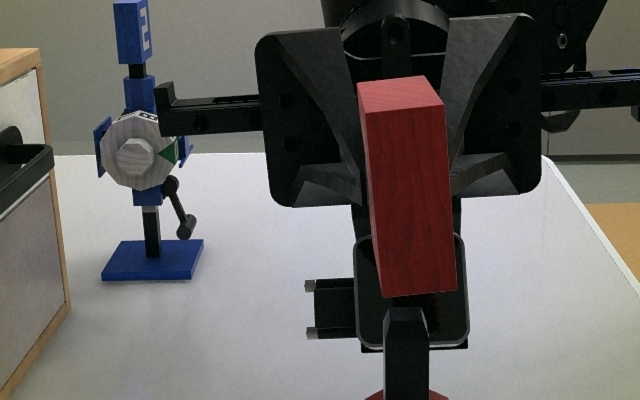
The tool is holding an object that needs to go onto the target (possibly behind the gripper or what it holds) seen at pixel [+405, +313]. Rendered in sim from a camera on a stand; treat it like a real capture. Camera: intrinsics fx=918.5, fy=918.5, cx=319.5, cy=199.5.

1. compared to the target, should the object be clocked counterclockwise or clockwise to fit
clockwise

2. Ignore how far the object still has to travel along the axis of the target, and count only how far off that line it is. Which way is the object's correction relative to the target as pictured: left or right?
Left

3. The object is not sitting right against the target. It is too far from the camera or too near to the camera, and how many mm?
Too far from the camera, by 5.3 mm.

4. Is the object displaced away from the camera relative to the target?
Yes

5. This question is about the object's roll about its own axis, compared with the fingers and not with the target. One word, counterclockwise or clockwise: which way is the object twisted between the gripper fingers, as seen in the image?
counterclockwise

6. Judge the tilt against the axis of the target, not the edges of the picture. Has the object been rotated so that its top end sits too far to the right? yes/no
no

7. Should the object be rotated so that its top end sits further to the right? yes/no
yes

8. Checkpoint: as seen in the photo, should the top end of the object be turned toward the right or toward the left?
right
